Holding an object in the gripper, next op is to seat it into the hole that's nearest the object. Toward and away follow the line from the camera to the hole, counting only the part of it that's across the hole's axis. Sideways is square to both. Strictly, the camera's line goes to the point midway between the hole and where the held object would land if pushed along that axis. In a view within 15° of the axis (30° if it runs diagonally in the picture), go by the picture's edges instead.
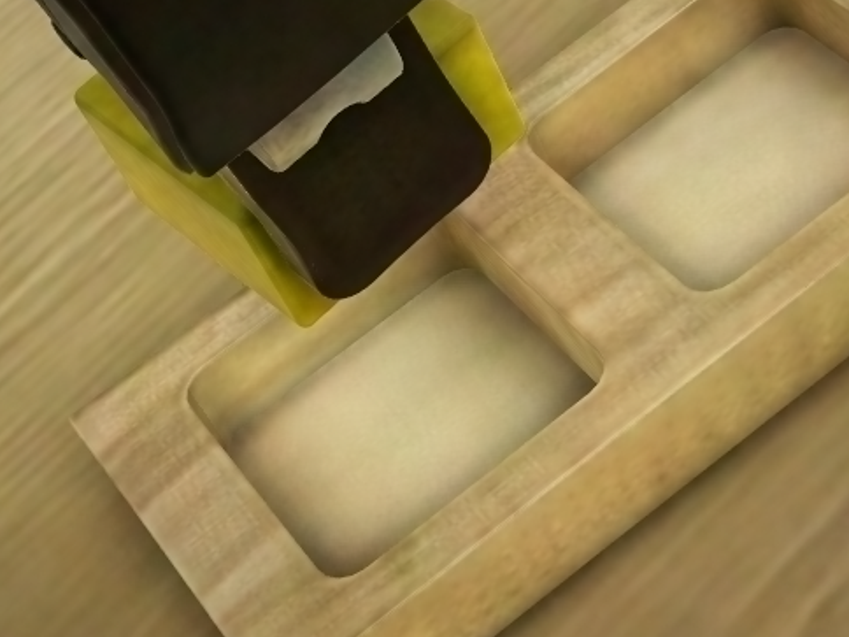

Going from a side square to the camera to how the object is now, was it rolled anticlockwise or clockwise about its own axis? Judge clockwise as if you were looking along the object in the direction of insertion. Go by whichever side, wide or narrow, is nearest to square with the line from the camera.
Anticlockwise
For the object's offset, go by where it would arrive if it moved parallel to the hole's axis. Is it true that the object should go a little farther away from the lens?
Yes
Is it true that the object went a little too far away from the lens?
No
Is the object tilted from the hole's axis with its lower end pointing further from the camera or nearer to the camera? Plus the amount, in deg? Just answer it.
Further, 1°
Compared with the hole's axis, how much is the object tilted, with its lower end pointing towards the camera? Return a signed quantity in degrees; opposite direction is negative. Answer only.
-1
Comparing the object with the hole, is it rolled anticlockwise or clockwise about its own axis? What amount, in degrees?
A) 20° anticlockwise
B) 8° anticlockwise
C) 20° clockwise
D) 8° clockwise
B
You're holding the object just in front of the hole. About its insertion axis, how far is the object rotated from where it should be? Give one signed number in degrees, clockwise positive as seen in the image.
-8°
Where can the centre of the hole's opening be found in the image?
x=388, y=380
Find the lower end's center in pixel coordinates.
x=329, y=169
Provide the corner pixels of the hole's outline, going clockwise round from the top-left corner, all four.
x=173, y=387, x=436, y=193, x=621, y=372, x=333, y=590
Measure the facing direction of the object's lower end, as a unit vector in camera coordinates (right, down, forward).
[0.35, 0.65, 0.68]
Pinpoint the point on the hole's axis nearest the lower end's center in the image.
x=268, y=179
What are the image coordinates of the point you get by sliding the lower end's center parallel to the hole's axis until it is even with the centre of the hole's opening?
x=445, y=372
